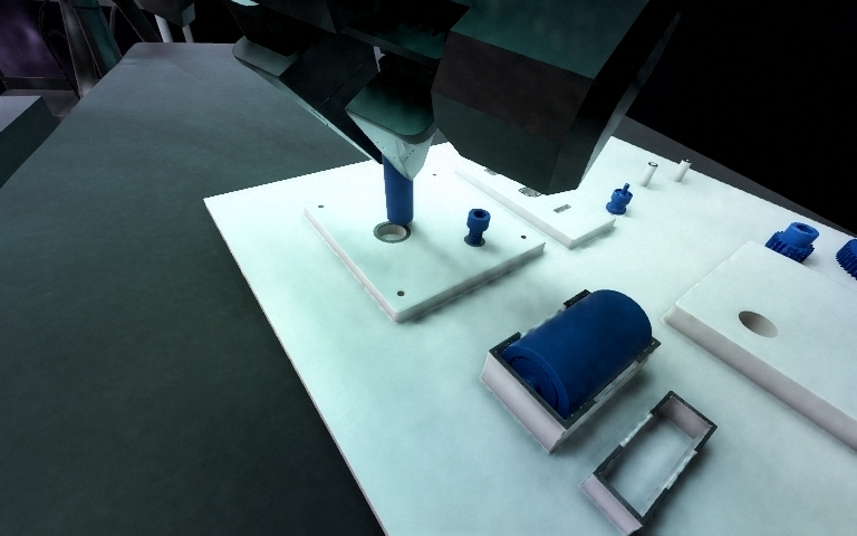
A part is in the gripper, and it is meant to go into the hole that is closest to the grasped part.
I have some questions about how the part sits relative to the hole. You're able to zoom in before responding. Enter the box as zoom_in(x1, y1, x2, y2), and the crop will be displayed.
zoom_in(350, 160, 490, 300)
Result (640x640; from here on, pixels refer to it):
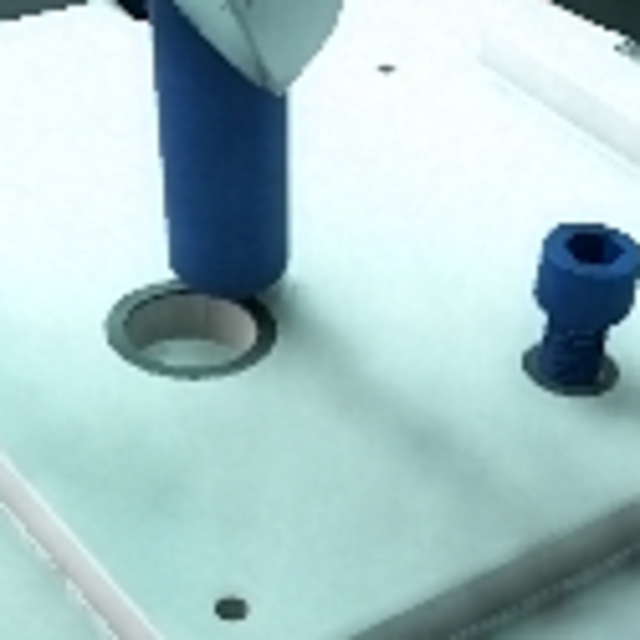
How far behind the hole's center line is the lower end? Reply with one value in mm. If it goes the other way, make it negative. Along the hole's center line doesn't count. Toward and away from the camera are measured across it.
+10
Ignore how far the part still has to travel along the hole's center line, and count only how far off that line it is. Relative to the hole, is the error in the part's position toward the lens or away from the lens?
Away from the lens
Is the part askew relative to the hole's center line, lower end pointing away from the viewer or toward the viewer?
Away
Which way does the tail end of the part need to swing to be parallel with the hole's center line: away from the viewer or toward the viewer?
Away
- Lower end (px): (229, 256)
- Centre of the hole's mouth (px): (191, 327)
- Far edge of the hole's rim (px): (193, 289)
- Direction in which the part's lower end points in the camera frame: [-0.04, 0.59, 0.81]
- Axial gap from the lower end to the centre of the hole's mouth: 5 mm
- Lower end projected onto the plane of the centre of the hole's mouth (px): (227, 285)
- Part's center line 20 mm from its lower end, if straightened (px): (234, 122)
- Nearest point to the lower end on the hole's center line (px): (191, 297)
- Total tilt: 13 deg
